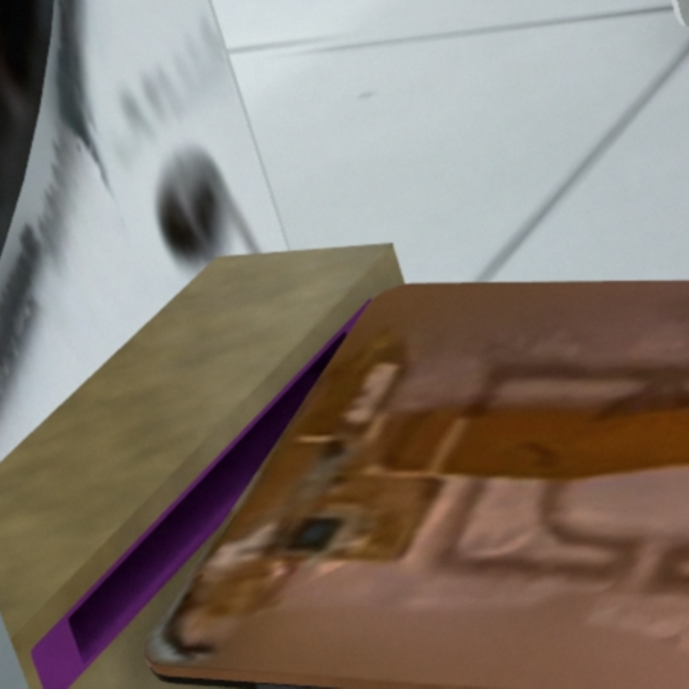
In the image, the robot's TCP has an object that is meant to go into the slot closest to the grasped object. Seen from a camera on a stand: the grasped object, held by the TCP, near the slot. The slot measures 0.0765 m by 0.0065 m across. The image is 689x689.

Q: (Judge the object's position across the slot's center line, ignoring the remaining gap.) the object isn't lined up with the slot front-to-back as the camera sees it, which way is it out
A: forward, toward the camera
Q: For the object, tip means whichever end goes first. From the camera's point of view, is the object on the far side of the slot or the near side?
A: The near side
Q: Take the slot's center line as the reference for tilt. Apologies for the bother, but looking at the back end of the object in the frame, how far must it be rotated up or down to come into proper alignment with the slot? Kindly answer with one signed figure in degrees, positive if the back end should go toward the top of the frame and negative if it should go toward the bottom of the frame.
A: +3°
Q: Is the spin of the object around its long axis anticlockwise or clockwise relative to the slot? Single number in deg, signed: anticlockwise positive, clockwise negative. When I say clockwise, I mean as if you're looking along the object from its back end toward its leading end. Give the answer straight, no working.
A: +12
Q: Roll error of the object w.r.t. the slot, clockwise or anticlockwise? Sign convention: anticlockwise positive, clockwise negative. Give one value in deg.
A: +12
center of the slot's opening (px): (222, 487)
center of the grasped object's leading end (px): (265, 472)
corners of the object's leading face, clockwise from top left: (374, 292), (382, 309), (145, 668), (136, 650)
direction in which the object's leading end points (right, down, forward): [-0.80, 0.00, 0.61]
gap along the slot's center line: 7.9 mm
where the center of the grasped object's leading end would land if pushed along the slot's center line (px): (213, 474)
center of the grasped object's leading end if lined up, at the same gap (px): (273, 485)
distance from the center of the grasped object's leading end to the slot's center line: 2.7 mm
